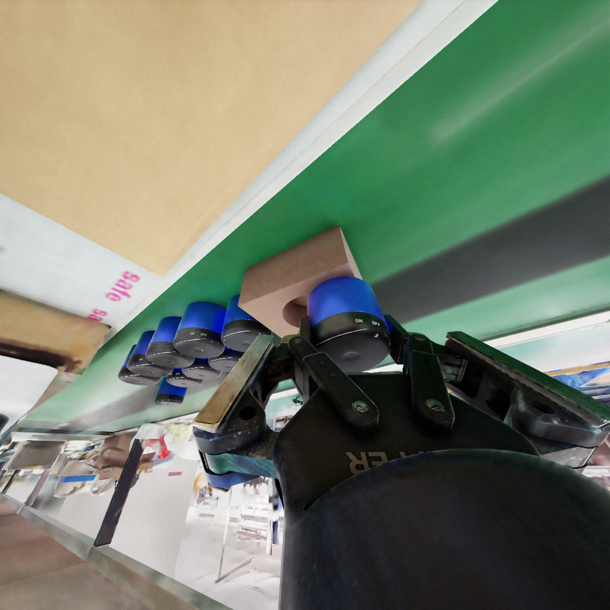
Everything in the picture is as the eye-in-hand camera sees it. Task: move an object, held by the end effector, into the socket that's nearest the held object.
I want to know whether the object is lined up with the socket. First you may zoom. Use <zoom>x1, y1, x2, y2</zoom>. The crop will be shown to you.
<zoom>240, 180, 440, 380</zoom>
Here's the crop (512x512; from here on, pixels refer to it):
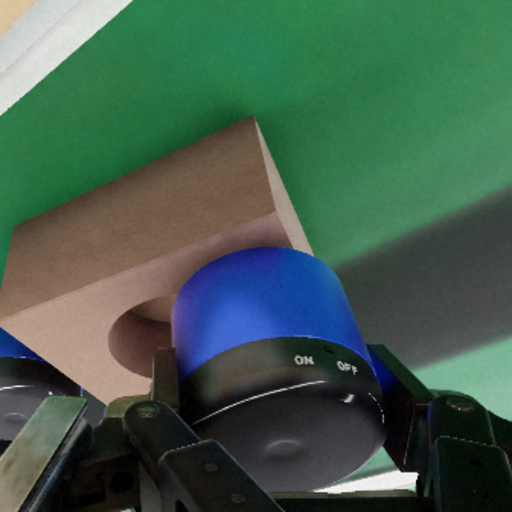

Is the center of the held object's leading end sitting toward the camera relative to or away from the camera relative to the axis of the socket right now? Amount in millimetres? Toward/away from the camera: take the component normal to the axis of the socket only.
Toward, 20 mm

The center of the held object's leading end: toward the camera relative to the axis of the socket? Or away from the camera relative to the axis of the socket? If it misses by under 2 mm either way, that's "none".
Toward

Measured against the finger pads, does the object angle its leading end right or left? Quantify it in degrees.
0°

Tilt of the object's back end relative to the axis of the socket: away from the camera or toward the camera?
Toward

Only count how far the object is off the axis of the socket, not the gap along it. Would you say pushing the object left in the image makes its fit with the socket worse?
No

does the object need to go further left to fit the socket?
yes

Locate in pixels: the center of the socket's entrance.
(185, 342)

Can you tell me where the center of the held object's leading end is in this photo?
(256, 315)

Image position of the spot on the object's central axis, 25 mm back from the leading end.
(267, 370)

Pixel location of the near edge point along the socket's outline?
(175, 294)

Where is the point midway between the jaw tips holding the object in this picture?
(263, 367)

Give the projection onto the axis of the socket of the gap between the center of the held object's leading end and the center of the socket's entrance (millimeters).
6 mm

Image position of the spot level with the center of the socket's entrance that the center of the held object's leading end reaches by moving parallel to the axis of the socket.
(254, 302)
